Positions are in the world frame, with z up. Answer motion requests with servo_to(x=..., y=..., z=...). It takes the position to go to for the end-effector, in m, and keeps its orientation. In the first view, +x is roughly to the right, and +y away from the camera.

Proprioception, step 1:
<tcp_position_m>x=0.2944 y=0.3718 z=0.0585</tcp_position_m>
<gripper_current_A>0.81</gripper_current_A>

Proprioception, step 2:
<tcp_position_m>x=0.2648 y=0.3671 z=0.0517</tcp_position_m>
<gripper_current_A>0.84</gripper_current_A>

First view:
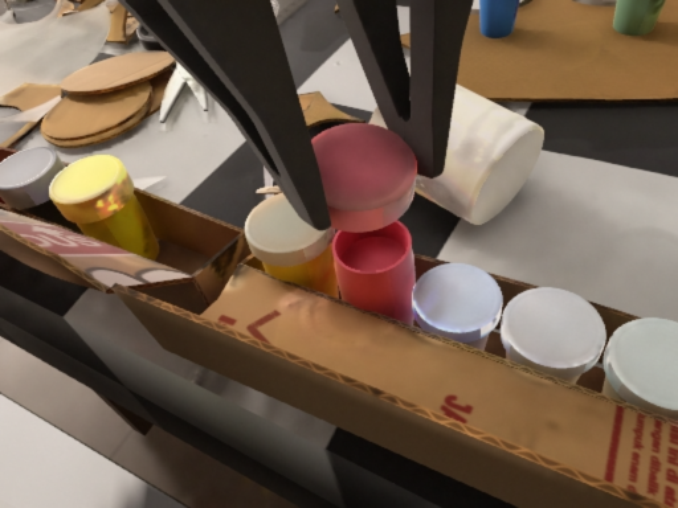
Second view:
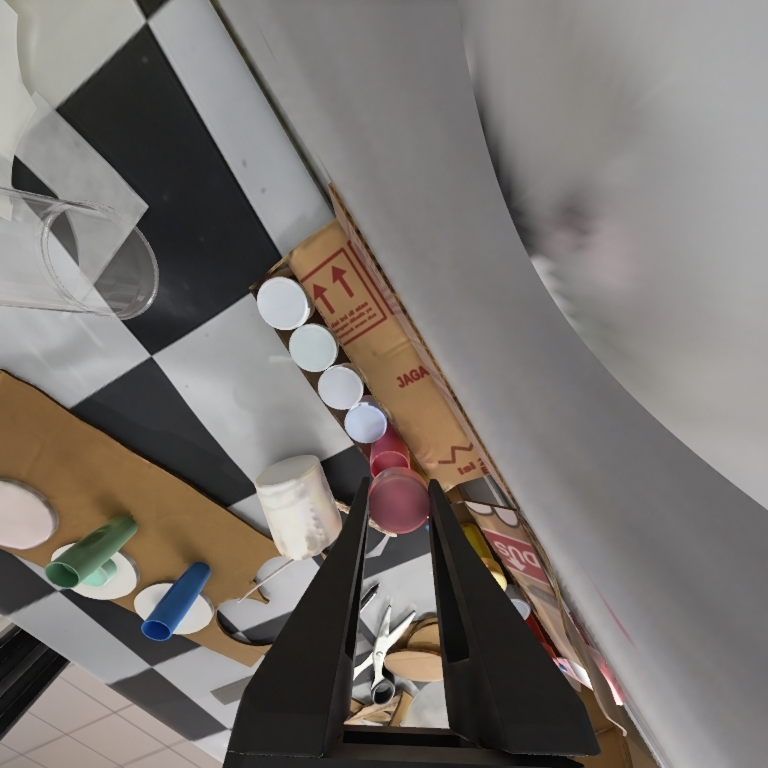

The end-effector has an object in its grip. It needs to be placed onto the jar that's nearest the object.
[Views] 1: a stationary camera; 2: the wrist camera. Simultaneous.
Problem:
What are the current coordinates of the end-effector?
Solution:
x=0.2648 y=0.3671 z=0.0517
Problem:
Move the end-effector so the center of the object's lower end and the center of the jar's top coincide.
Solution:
servo_to(x=0.2660, y=0.3723, z=0.0235)
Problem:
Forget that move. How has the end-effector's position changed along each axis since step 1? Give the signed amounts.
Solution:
x=-0.0296 y=-0.0047 z=-0.0068
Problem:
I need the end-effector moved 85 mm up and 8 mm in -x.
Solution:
servo_to(x=0.2568, y=0.3671, z=0.1367)
